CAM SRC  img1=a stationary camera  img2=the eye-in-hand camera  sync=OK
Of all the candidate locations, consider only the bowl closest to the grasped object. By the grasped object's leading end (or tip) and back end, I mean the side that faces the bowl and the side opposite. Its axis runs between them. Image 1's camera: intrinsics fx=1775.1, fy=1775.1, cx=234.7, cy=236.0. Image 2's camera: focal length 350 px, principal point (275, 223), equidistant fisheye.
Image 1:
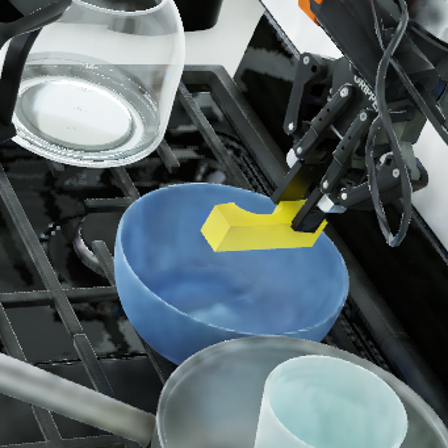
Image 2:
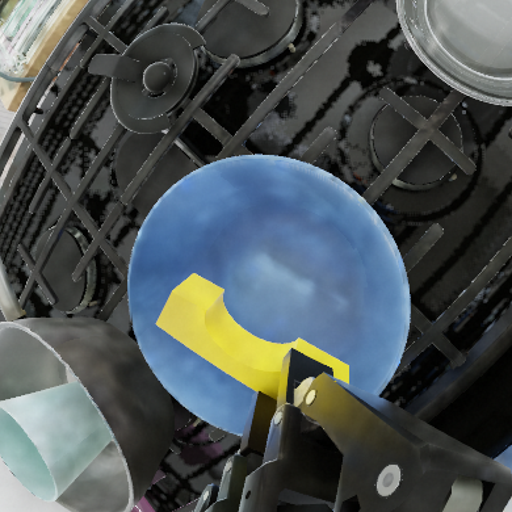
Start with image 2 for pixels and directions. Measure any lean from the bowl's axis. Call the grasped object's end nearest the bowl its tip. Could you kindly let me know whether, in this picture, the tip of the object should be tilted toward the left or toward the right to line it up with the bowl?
The tip should be tilted toward the right.
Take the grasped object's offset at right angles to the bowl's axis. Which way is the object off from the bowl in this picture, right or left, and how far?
Right, 11 mm
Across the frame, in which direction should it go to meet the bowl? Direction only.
left
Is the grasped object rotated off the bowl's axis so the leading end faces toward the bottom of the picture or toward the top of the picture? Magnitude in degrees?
10.2° up
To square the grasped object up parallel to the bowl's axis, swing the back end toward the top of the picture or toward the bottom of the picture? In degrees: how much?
10.2° up
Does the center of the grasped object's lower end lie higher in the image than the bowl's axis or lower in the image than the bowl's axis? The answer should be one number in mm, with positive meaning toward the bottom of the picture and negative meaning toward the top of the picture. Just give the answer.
8
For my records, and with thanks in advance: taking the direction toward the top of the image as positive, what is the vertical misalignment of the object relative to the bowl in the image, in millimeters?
-8 mm
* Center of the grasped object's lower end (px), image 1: (256, 237)
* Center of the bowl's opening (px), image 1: (234, 255)
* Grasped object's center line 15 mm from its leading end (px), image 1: (265, 222)
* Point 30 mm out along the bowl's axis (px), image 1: (245, 222)
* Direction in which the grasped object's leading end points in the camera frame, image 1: [-0.43, 0.72, 0.55]
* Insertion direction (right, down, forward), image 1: [-0.25, 0.78, 0.58]
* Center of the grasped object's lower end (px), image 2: (261, 336)
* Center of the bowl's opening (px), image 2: (250, 311)
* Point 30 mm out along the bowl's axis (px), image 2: (228, 327)
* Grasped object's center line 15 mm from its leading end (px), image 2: (253, 351)
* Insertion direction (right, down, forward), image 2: [0.26, -0.02, 0.97]
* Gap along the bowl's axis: 15 mm
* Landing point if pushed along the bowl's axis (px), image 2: (269, 327)
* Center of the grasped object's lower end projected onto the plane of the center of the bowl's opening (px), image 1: (250, 253)
